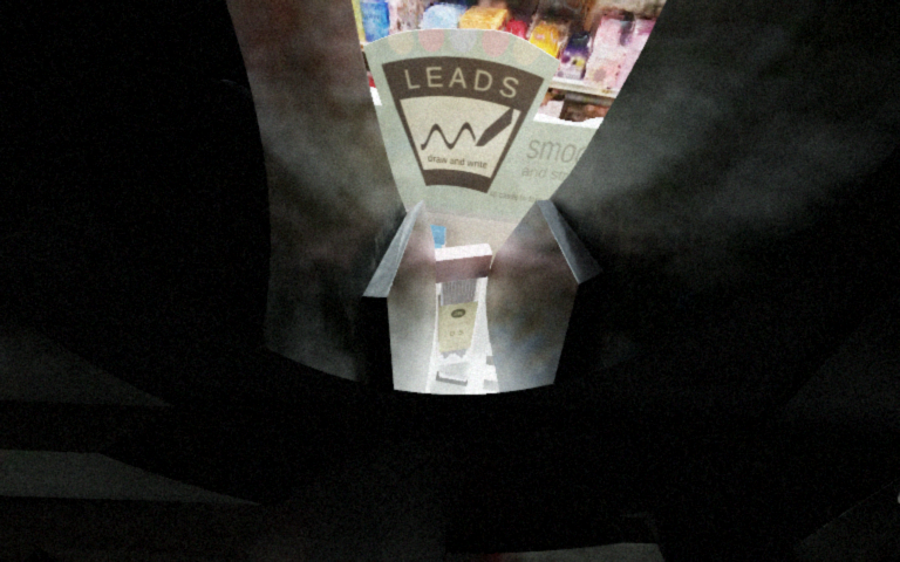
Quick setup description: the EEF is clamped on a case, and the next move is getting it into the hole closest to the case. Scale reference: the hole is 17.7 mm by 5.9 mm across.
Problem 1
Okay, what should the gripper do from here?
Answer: Swing the case's upper end 3° toward the camera, pivoting on its leading end. Roll it 20° clockwise, as seen from its upper end. Then slide it straight in.
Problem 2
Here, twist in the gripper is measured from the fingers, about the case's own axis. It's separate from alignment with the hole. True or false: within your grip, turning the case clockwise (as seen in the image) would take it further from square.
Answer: False
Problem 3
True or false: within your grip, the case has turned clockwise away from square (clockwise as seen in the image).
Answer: False
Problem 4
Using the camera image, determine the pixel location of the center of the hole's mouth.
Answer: (451, 378)
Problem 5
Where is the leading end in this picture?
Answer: (452, 358)
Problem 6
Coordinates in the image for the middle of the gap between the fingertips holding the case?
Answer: (460, 265)
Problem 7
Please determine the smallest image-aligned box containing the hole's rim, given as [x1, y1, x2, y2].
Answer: [435, 371, 468, 386]
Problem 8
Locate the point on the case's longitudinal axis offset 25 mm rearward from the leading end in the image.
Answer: (454, 332)
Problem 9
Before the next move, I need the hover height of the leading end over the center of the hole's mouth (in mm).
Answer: 27.6
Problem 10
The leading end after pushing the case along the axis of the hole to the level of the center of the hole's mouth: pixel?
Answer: (451, 378)
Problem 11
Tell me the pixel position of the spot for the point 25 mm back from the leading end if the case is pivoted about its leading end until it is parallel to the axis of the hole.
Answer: (454, 335)
